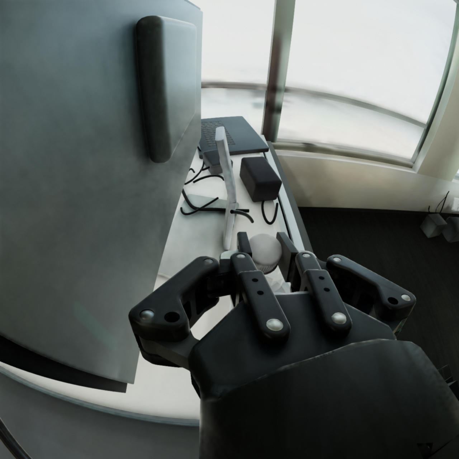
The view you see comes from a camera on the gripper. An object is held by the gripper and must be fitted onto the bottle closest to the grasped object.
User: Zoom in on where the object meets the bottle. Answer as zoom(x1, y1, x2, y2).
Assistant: zoom(210, 230, 310, 330)
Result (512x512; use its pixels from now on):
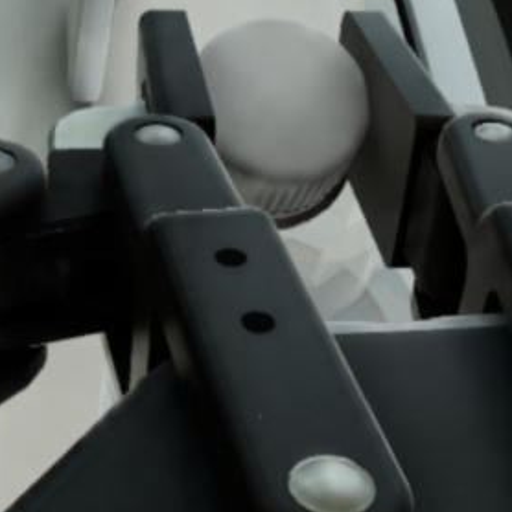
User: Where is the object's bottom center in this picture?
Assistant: x=260, y=145
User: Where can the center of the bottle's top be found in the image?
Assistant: x=310, y=192
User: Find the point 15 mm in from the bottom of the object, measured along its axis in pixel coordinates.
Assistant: x=279, y=98
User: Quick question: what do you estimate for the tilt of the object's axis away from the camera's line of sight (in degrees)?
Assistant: 27.3°
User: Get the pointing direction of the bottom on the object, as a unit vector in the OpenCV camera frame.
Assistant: [-0.05, 0.54, 0.84]
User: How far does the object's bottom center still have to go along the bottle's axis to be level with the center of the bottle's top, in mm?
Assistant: 18 mm
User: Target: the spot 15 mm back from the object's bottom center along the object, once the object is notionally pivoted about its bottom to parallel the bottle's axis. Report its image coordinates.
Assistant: x=276, y=82
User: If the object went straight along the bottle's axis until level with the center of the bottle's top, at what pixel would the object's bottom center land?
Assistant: x=243, y=212
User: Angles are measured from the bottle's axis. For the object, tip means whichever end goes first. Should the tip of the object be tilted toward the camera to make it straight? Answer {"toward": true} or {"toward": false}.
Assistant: {"toward": true}
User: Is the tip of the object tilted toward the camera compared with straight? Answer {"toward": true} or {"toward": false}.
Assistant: {"toward": false}
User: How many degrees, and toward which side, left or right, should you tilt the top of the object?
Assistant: 4.0 degrees, left
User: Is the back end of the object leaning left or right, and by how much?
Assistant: Right, 4.0°
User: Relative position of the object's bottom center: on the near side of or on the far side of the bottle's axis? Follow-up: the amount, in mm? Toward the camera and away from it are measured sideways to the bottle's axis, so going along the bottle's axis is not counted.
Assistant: Near side, 7 mm
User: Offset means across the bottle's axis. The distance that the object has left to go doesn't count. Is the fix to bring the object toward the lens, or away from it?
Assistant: Away from the lens, 7 mm.
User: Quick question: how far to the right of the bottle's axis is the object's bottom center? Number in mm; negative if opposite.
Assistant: -9
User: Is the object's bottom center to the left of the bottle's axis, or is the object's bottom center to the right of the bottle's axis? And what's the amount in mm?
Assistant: Left, 9 mm
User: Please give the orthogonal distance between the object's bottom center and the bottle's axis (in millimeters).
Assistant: 12 mm
